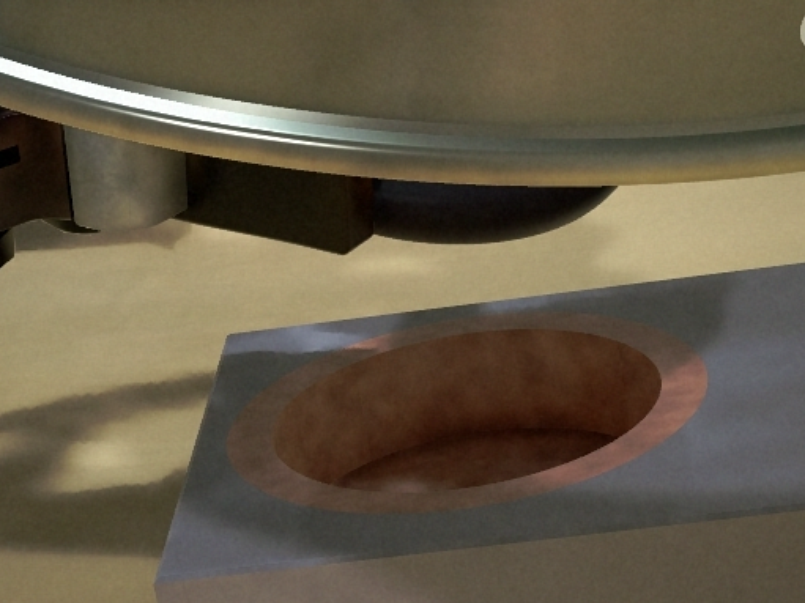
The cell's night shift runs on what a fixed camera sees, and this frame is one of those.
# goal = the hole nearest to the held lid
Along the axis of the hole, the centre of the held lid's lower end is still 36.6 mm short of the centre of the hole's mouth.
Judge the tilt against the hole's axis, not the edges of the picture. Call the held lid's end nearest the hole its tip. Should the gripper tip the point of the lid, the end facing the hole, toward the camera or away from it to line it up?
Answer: Toward the camera
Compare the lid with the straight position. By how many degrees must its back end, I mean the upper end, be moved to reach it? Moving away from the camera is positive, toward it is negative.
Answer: +8°
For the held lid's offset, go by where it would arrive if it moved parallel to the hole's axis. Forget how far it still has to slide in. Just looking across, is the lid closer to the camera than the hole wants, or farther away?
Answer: closer
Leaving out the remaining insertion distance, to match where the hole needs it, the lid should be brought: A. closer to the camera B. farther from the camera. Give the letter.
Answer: B
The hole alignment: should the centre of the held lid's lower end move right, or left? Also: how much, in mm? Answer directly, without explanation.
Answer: Left, 2 mm
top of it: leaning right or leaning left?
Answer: right
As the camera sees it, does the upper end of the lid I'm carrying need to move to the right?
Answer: No
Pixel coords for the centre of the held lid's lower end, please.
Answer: (440, 174)
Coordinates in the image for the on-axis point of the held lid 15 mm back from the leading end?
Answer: (446, 78)
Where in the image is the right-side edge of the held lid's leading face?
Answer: (608, 177)
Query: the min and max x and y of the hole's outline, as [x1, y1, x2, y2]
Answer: [271, 329, 661, 492]
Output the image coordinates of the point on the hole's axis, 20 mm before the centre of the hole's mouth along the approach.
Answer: (444, 280)
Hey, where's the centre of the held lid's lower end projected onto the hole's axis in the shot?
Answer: (427, 173)
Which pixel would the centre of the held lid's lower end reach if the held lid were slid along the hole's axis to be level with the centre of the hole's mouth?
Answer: (478, 408)
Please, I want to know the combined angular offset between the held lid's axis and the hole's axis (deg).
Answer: 14°
